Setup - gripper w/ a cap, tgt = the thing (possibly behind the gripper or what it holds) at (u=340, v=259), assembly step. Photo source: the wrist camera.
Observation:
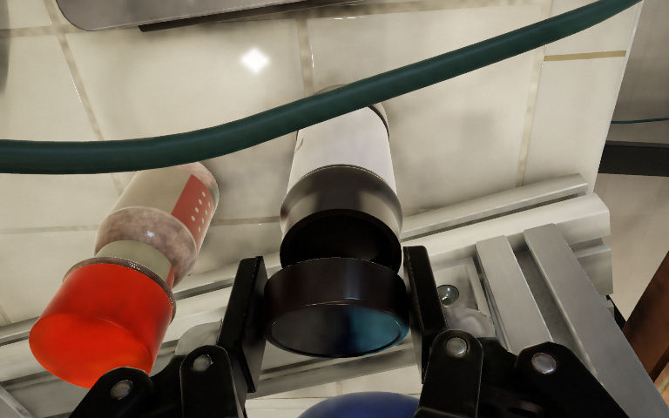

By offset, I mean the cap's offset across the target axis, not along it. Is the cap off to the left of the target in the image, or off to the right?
It's off to the left.

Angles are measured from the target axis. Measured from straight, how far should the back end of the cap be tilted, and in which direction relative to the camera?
20°, toward the camera

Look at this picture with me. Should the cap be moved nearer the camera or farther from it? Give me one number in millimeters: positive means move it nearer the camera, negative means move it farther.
+6.0 mm

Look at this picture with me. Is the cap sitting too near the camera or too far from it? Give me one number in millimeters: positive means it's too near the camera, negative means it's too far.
-6.0 mm
